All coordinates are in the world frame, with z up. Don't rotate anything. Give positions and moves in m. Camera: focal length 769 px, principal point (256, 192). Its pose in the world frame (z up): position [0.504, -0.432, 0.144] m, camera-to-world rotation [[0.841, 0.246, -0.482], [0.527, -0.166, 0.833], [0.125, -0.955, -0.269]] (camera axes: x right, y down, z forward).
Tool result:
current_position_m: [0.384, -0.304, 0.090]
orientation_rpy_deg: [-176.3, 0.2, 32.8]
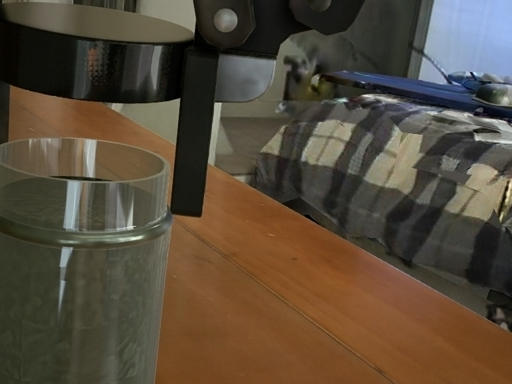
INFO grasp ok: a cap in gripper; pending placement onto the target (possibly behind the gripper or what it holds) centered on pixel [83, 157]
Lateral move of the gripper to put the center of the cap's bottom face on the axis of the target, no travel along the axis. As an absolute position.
[0.383, -0.304, 0.090]
